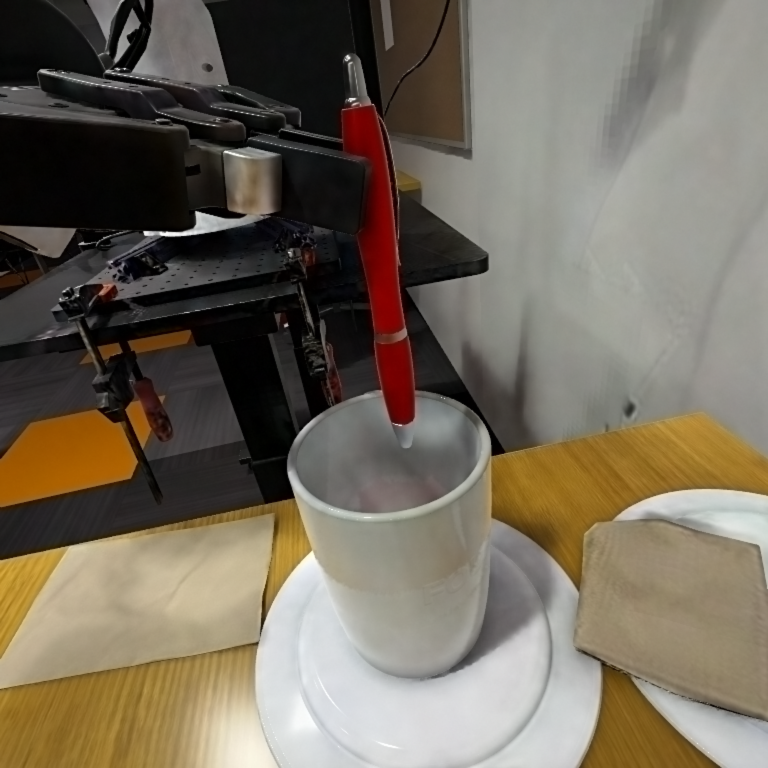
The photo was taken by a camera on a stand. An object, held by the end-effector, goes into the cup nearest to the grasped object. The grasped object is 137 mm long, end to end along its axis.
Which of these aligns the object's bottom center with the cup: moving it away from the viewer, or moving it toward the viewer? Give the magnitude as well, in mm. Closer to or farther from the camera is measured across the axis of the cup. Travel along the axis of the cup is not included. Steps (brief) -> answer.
Bottom at (406, 445), cup at (387, 442)
Gap along the axis ≈ 3.8 mm
Pushed straight in, it lands at (407, 452)
Its miss has a component of 12.9 px toward the viewer
Scale that way ≈ 1.43 px/mm
Offset = 12.9 / 1.43 = 9.0 mm
Answer: away, 9.0 mm
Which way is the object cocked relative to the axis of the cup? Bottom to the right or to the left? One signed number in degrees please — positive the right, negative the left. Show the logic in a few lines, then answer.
Bottom at (406, 445)
50 mm back along its center line: (391, 339)
If it were straight, that would be at (392, 338)
The difference has a component of 1.2 px to the left
At about 2.72 px/mm, that's 1.2 / 2.72 = 0.4 mm
Its tail end leans asin(0.4 / 50) = 0° that way
Answer: 0
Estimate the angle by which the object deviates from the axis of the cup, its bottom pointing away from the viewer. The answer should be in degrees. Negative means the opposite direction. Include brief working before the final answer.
If it were straight, the object would be seen about 52° from end-on
It's seen about 52° from end-on
Its tail end leans 52 - 52 = 0°
Answer: 0
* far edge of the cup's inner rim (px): (381, 394)
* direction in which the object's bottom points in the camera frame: [0.14, 0.85, 0.51]
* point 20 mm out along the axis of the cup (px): (381, 404)
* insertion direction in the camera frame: [0.13, 0.86, 0.50]
